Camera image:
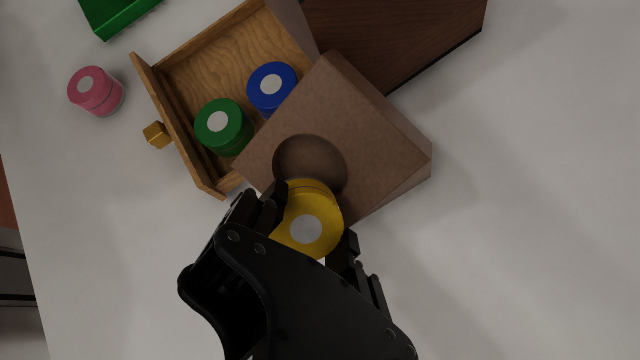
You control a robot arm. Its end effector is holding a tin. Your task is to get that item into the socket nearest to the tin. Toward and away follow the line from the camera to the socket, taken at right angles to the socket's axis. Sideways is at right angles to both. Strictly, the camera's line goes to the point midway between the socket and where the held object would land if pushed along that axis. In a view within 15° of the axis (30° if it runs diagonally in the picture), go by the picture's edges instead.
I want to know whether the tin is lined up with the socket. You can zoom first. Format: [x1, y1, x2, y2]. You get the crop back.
[190, 80, 380, 270]
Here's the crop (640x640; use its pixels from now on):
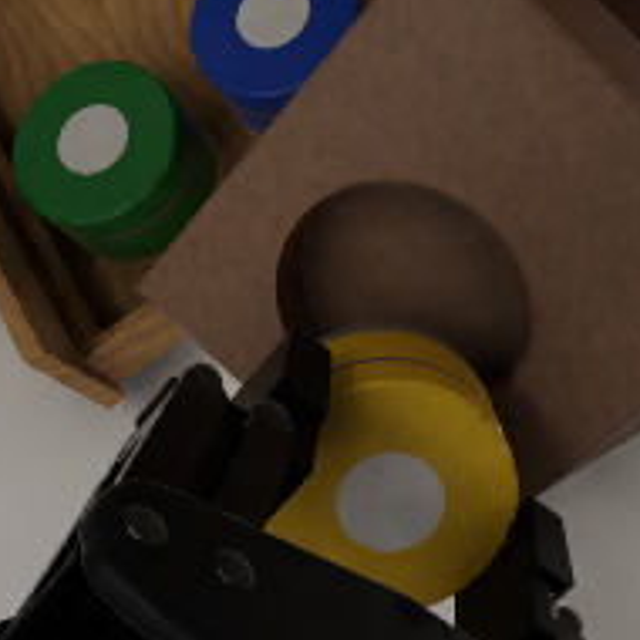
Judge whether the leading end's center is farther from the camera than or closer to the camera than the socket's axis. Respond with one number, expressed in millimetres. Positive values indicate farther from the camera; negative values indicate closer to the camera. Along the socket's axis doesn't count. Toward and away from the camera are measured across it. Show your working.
Leading end at (377, 430), socket at (400, 308)
Gap along the axis ≈ 8.3 mm
Pushed straight in, it lands at (392, 407)
Its miss has a component of 85.8 px farther from the camera
Scale that way ≈ 5.12 px/mm
Offset = 85.8 / 5.12 = 16.8 mm
Final answer: 16.8
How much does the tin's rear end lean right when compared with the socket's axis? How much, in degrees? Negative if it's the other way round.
15
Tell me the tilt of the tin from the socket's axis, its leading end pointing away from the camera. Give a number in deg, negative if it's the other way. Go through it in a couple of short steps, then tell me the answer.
Leading end at (377, 430)
20 mm back along its center line: (386, 482)
If it were straight, that would be at (336, 493)
The difference has a component of 31.1 px closer to the camera
At about 5.33 px/mm, that's 31.1 / 5.33 = 5.8 mm
Its rear end leans asin(5.8 / 20) = 17° that way, so its leading end points farther from the camera
Final answer: 17
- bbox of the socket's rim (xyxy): [276, 180, 531, 426]
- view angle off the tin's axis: 23°
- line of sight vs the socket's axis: 30°
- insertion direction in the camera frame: [0.27, -0.42, 0.87]
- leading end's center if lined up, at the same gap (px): (385, 329)
